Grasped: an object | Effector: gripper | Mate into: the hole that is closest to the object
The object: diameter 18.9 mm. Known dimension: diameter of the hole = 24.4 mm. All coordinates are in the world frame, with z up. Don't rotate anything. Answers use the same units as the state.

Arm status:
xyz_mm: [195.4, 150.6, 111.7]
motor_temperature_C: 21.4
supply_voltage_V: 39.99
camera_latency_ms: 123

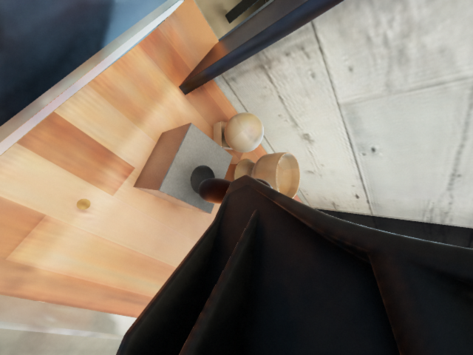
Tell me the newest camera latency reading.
123 ms
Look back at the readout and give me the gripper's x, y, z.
[195.4, 150.6, 111.7]
